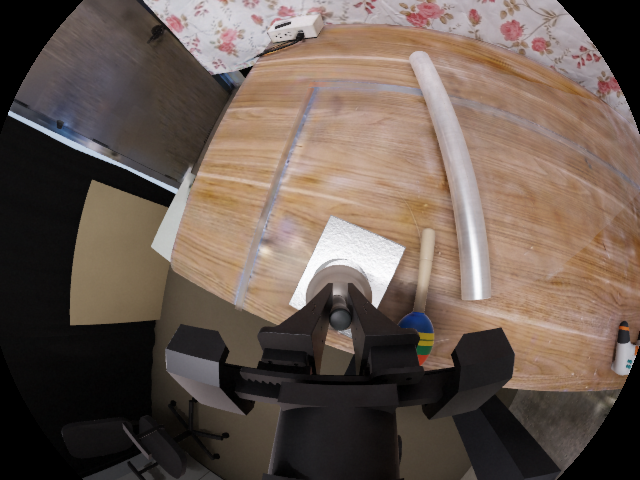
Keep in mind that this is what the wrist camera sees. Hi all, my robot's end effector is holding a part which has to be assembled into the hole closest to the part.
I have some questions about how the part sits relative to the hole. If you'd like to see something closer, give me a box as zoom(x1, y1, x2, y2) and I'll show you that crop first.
zoom(210, 200, 420, 410)
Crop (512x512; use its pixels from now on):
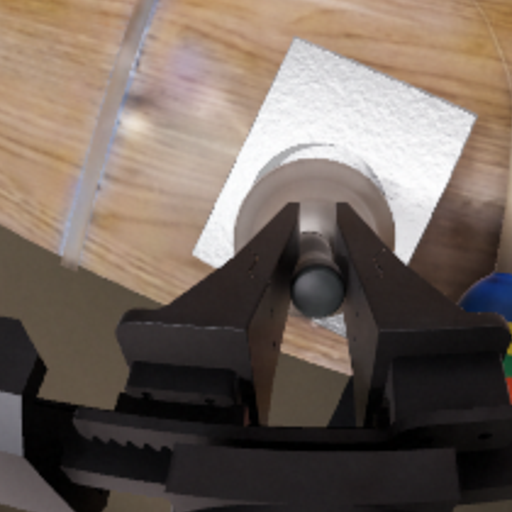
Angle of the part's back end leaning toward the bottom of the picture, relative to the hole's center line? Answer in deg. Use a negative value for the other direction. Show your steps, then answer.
Leading end at [314, 239]
50 mm back along its center line: [314, 252]
If it were straight, that would be at [288, 249]
The difference has a component of 2.6 px toward the bottom of the picture
At about 2.6 px/mm, that's 2.6 / 2.6 = 1.0 mm
Its back end leans asin(1.0 / 50) = 1° that way, so its leading end points toward the top of the picture
Answer: 1
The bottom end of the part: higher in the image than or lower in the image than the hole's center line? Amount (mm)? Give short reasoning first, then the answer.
Leading end at [314, 239], hole at [314, 214]
Gap along the axis ≈ 32.6 mm
Pushed straight in, it lands at [326, 233]
Its miss has a component of 19.0 px toward the bottom of the picture
Scale that way ≈ 1.9 px/mm
Offset = 19.0 / 1.9 = 10.0 mm
Answer: 10.0 mm lower
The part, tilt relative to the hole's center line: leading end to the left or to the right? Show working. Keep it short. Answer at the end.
Leading end at [314, 239]
50 mm back along its center line: [314, 252]
If it were straight, that would be at [288, 249]
The difference has a component of 25.8 px to the right
At about 2.58 px/mm, that's 25.8 / 2.58 = 10.0 mm
Its back end leans asin(10.0 / 50) = 12° that way, so its leading end points to the left
Answer: Left
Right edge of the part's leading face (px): [395, 237]
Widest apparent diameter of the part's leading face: 163 px
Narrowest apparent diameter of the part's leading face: 159 px
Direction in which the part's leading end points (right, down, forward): [0.08, 0.15, 0.99]
